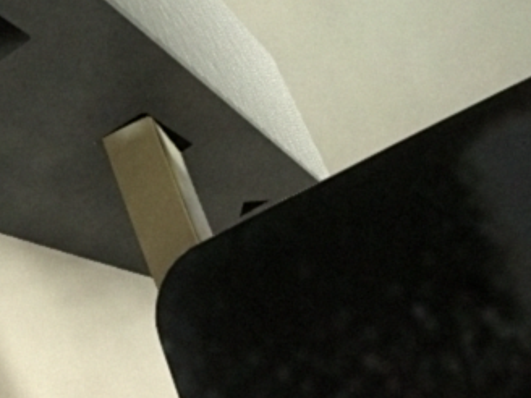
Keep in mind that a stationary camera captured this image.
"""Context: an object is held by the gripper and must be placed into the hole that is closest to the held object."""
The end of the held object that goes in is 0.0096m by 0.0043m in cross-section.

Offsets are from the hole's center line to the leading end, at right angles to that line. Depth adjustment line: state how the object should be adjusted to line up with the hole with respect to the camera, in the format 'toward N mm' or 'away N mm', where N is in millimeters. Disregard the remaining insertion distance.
away 6 mm
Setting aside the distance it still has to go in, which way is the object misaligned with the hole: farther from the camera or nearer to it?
Nearer
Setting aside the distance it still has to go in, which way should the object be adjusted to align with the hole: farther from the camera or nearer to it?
Farther
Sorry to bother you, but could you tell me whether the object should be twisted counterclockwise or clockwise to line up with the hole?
Counterclockwise
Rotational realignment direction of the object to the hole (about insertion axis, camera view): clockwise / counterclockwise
counterclockwise
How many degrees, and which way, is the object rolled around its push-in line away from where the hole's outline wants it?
11° clockwise.
